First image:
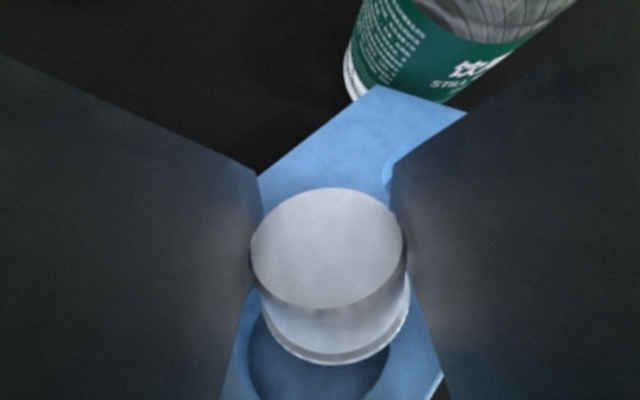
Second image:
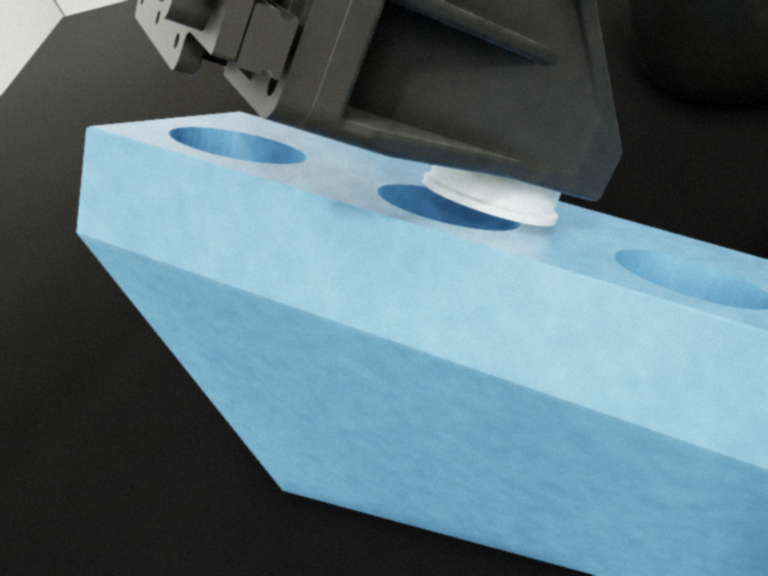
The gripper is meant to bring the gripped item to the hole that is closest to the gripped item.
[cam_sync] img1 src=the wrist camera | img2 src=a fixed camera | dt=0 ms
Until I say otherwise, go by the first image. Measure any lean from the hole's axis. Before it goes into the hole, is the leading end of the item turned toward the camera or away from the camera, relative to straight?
toward

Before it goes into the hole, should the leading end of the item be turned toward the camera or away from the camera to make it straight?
away

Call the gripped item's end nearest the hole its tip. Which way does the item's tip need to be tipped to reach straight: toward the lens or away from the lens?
Away from the lens, by 4.0°.

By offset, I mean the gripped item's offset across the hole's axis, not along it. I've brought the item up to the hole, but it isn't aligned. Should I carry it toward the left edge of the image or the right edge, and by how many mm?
The left edge, 7.2 mm

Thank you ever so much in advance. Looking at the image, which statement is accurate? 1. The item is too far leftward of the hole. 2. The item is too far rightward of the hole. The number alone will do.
2

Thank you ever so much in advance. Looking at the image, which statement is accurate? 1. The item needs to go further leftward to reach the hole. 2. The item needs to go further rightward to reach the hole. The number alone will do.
1

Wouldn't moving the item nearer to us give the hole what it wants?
Yes

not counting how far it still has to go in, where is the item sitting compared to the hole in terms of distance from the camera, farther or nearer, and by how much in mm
farther, 4.8 mm

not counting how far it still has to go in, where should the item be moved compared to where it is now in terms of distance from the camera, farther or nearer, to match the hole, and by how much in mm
nearer, 4.8 mm
